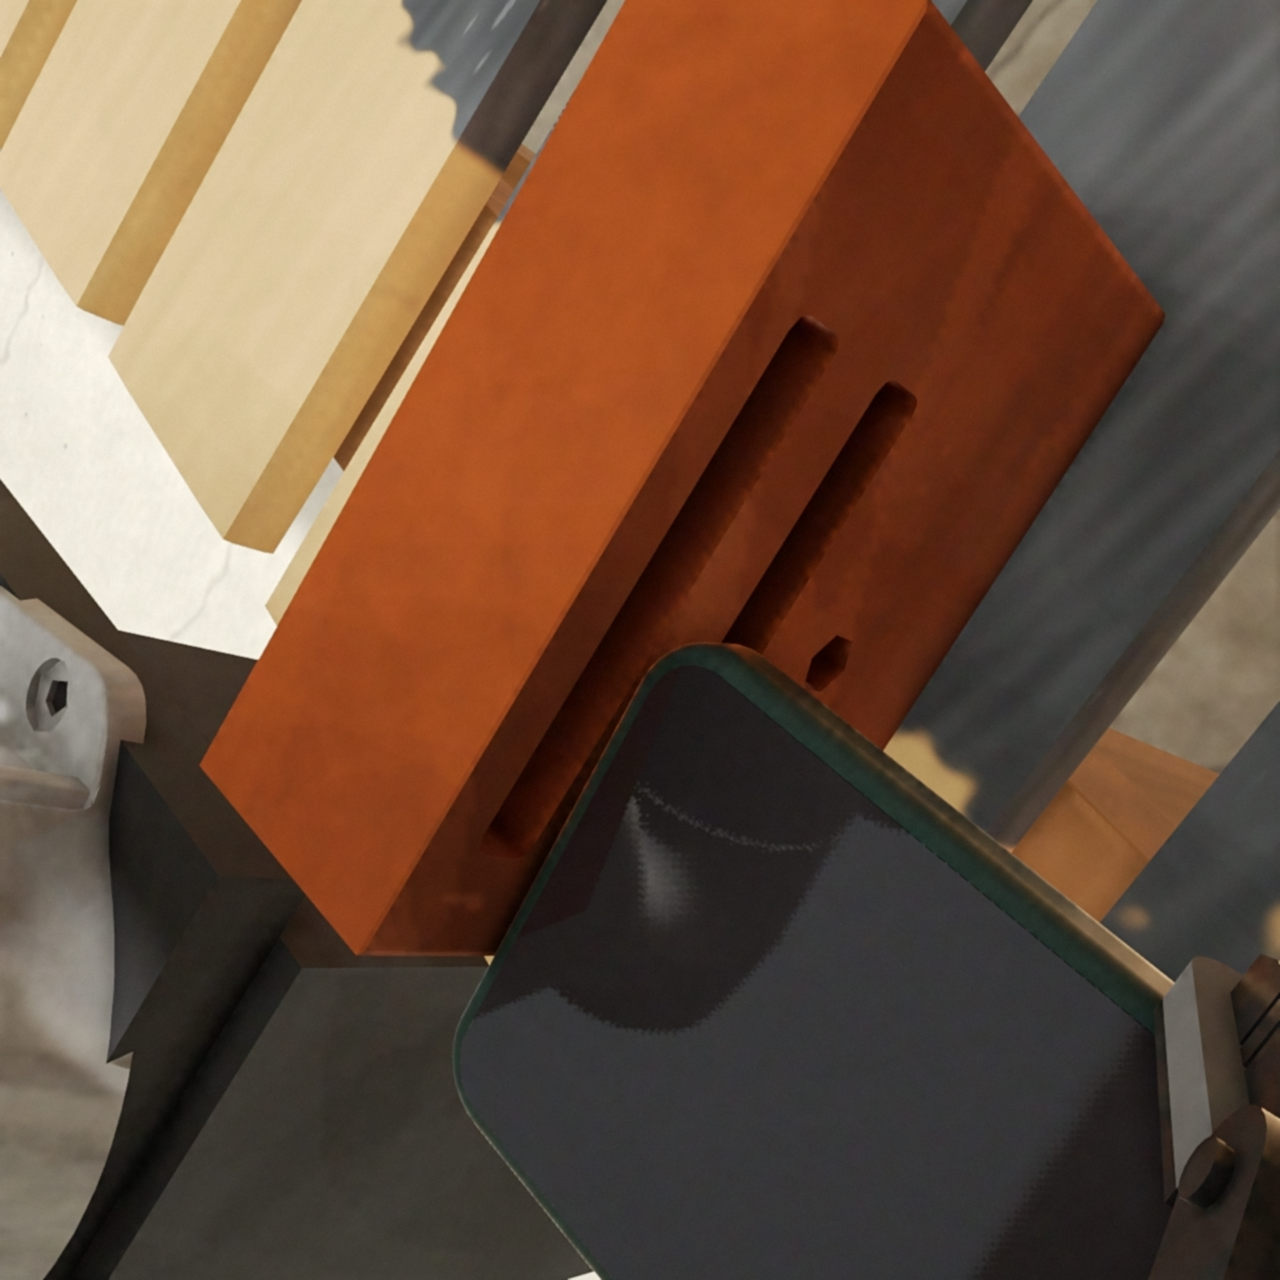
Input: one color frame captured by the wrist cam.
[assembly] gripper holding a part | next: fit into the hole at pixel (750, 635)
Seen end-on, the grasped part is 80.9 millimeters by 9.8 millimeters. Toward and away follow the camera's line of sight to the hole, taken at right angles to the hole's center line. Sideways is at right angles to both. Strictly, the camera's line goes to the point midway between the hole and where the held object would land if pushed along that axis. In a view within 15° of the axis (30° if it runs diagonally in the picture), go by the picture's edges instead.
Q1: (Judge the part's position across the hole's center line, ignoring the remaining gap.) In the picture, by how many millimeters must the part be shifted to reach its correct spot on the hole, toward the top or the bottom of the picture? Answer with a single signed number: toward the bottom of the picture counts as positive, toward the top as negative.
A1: -41 mm

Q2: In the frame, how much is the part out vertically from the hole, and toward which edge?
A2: 41 mm, toward the bottom edge

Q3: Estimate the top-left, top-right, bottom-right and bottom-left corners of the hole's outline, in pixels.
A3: (887, 374), (921, 400), (627, 868), (583, 864)

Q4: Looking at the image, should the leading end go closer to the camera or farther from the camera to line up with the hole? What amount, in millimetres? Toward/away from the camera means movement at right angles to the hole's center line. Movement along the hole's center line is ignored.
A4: farther, 3 mm

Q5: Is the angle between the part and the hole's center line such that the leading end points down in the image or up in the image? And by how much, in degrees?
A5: up, 1 degree

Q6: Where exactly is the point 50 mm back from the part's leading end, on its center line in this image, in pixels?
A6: (817, 1108)

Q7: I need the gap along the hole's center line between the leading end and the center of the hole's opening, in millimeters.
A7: 2 mm

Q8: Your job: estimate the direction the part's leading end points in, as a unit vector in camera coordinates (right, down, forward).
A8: [-0.65, -0.55, 0.53]

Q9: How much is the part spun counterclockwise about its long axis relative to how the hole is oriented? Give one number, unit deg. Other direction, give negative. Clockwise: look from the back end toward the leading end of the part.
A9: 9

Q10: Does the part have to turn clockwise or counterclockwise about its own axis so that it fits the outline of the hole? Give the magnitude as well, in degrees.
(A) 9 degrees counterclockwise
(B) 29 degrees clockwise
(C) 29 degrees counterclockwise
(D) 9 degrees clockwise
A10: D

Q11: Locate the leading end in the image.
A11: (564, 851)

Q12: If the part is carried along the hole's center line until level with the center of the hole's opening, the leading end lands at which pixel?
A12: (556, 844)

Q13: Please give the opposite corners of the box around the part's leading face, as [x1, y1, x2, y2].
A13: [441, 644, 696, 1042]
